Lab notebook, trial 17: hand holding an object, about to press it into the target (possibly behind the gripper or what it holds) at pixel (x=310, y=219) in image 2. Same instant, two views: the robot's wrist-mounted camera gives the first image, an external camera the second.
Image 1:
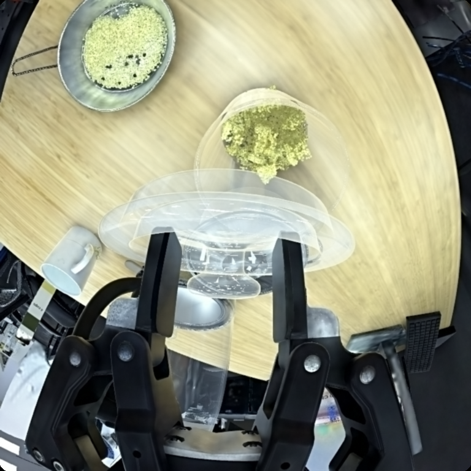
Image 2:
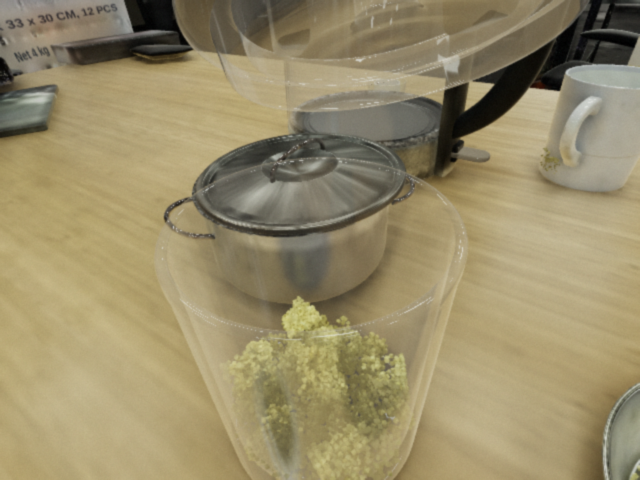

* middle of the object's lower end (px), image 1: [227, 220]
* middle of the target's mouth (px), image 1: [274, 179]
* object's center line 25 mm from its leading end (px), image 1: [223, 285]
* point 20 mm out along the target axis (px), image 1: [277, 199]
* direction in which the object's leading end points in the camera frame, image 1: [0.05, -0.96, 0.29]
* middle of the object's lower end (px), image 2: [393, 67]
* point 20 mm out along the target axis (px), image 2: [305, 154]
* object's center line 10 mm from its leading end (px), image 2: [387, 22]
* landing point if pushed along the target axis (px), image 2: [383, 211]
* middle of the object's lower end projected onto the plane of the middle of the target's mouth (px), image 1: [234, 174]
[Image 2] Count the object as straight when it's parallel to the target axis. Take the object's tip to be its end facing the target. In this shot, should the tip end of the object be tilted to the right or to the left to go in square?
It should be tilted to the left.
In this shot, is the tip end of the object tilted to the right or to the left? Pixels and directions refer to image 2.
It's tilted to the right.
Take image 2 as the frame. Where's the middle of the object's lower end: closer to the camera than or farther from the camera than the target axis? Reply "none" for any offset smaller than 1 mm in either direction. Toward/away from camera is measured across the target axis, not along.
farther
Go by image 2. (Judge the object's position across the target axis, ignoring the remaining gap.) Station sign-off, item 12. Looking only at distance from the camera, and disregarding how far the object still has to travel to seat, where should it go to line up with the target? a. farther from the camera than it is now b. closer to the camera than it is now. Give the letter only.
b
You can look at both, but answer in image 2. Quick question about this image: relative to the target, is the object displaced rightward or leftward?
It's displaced rightward.
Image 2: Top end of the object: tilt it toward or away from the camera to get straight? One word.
toward
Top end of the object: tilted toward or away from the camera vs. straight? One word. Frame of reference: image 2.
away
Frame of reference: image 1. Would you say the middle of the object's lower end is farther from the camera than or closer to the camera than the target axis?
closer
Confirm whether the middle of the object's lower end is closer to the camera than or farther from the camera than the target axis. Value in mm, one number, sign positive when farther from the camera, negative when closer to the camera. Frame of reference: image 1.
-3.3
